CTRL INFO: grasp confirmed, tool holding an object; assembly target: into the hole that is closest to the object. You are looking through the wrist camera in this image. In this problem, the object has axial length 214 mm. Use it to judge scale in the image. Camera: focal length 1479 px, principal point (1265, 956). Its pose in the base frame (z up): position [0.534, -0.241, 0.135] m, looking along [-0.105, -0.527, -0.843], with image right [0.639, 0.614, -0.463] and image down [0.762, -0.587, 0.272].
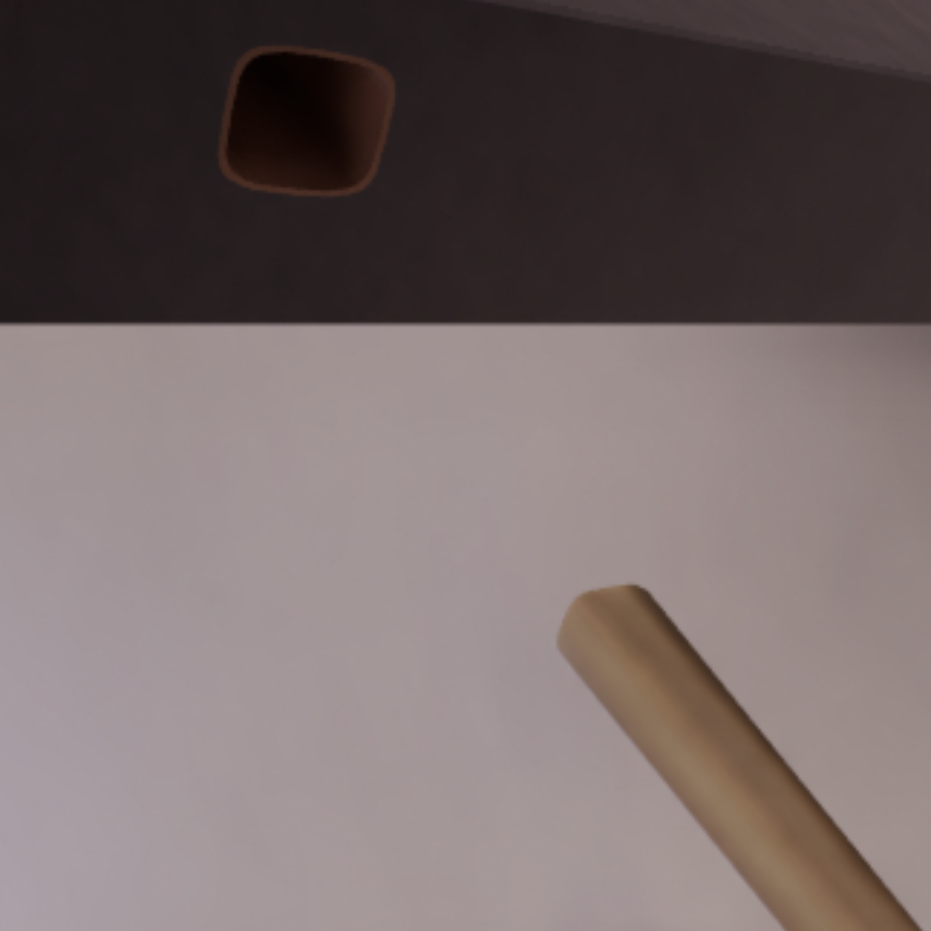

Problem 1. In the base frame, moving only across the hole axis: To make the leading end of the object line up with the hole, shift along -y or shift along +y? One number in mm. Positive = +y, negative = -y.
2.9
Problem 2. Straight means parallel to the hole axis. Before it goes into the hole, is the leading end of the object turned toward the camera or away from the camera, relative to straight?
toward
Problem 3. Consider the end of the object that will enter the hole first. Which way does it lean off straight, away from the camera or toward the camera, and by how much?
Toward the camera, 2°
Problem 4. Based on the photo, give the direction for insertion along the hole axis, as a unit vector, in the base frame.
[-1.00, 0.00, 0.00]
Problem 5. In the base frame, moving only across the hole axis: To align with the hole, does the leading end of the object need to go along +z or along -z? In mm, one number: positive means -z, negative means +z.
2.9
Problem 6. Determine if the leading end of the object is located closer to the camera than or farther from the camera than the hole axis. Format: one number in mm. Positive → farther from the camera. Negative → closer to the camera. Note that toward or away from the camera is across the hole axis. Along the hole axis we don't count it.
-0.2
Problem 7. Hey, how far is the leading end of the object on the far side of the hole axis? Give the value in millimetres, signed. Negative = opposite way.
-0.2
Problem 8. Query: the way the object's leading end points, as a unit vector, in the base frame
[-1.00, 0.02, 0.03]
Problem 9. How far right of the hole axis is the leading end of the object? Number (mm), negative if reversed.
-4.1
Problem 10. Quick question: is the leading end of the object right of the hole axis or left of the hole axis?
left
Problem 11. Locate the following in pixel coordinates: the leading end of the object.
(597, 614)
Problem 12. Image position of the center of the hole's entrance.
(308, 124)
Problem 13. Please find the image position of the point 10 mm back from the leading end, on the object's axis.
(724, 770)
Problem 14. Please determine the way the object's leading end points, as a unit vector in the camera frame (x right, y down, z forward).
[-0.64, -0.77, 0.07]
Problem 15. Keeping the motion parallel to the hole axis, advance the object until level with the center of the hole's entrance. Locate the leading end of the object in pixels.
(236, 163)
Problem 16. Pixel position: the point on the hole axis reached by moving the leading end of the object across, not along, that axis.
(669, 568)
